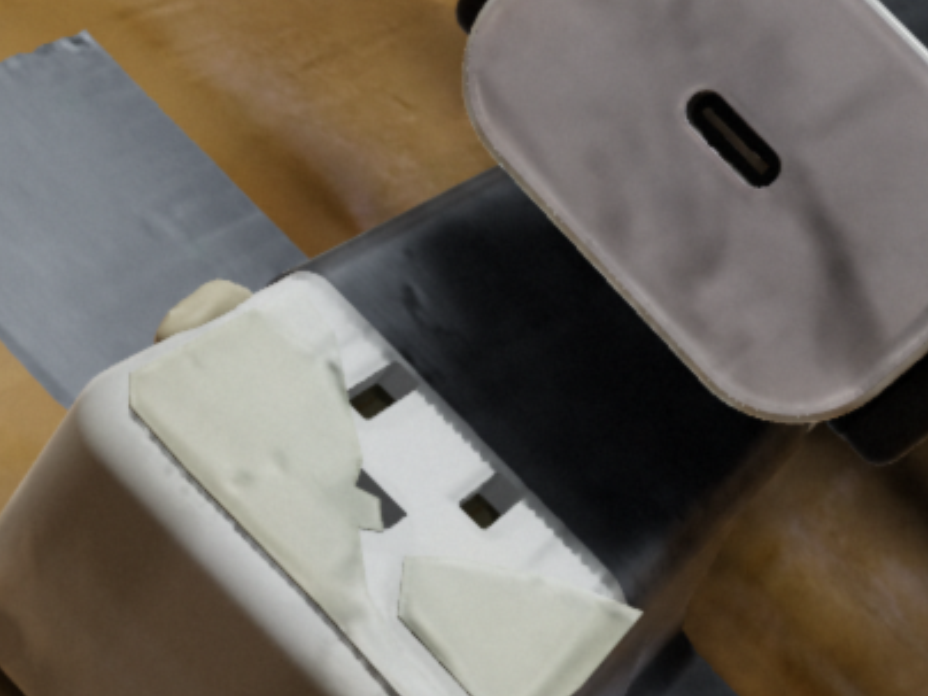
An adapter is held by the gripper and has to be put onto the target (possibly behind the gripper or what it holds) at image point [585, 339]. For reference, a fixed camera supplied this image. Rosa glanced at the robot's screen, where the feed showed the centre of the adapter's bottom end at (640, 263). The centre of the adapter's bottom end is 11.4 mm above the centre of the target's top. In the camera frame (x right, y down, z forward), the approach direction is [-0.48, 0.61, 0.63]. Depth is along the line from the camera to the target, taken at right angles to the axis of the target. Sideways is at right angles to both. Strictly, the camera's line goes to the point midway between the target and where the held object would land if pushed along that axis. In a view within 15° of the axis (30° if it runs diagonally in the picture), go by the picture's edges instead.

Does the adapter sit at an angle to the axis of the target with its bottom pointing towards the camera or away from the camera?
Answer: Towards
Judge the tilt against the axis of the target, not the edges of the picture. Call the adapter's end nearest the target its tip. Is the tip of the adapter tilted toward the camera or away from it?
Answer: toward
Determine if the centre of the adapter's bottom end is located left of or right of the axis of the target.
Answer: Left
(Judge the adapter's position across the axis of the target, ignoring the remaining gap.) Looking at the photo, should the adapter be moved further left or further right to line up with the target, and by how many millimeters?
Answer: Further right, 1 mm
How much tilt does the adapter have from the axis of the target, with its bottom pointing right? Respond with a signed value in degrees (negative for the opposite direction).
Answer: -5.2
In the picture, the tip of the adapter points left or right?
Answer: left
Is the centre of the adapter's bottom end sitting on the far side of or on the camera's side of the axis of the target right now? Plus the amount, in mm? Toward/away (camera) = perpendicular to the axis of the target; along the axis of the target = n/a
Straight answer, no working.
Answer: 4 mm to the camera's side
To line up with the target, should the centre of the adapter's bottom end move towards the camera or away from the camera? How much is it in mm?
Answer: 4 mm away
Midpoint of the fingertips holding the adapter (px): (710, 177)
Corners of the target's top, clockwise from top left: (302, 262), (547, 140), (823, 405), (634, 595)
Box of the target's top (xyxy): [302, 140, 823, 595]
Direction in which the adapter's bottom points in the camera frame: [-0.67, 0.66, 0.35]
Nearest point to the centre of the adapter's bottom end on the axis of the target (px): (661, 255)
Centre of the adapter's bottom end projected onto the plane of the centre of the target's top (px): (564, 349)
